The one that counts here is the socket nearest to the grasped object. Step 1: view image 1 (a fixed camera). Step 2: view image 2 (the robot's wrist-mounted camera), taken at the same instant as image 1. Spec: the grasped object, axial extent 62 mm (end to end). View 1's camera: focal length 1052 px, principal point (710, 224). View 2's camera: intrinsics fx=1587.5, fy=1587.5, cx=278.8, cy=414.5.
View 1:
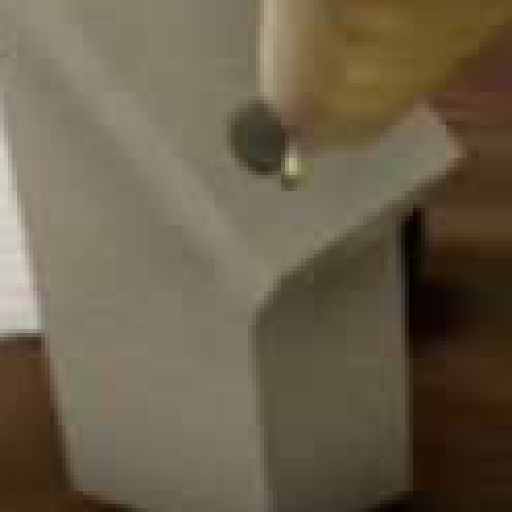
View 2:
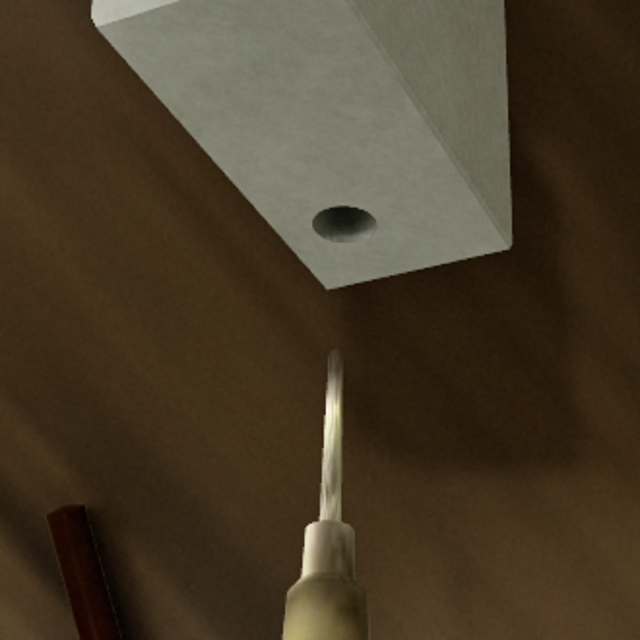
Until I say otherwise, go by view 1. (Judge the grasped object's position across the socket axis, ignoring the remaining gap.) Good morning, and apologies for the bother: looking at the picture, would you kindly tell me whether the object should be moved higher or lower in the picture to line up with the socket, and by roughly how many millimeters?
Higher, by 5.5 mm

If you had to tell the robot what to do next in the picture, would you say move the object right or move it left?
I'd say move it left.

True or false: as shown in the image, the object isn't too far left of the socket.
True

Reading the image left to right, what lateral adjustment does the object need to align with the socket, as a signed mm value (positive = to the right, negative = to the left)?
-1.0 mm
